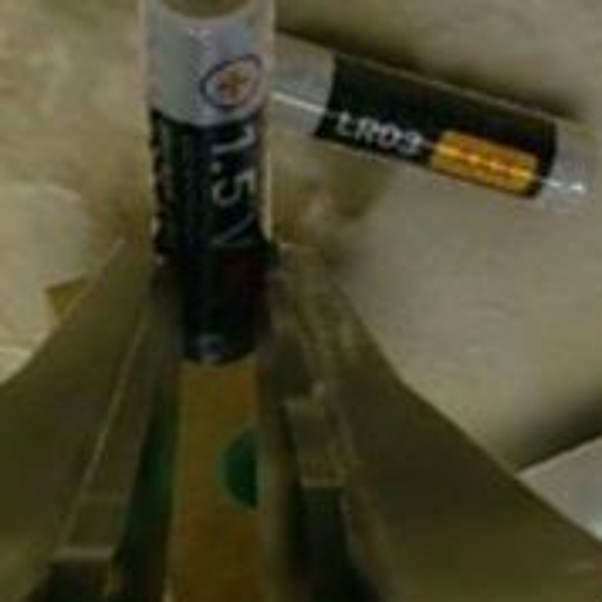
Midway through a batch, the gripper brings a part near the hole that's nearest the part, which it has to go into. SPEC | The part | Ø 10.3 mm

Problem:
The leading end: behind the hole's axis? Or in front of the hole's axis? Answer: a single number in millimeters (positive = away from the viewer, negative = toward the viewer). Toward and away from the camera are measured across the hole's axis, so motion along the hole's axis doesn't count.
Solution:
-2

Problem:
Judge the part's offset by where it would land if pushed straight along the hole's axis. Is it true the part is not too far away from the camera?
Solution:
Yes

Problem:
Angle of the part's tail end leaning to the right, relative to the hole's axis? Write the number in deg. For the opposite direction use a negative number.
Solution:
0

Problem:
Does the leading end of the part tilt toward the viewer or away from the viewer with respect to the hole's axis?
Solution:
away

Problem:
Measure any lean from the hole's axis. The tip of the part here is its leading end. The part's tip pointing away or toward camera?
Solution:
away

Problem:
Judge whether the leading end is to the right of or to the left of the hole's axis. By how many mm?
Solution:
left, 6 mm

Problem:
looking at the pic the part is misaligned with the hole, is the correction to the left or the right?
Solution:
to the right

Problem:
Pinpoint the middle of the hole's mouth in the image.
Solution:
(273, 467)

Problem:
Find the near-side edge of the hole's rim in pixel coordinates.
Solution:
(274, 511)

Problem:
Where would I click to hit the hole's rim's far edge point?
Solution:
(273, 425)

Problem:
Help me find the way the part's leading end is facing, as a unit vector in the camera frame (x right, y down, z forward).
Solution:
[-0.01, 0.76, 0.65]

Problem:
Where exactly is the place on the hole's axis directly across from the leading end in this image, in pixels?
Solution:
(277, 305)

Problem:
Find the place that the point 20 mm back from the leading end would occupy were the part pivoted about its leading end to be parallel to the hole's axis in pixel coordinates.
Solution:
(212, 159)

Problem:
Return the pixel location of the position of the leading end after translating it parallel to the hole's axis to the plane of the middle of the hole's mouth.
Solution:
(214, 485)

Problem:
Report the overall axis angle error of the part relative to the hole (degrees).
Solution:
9°
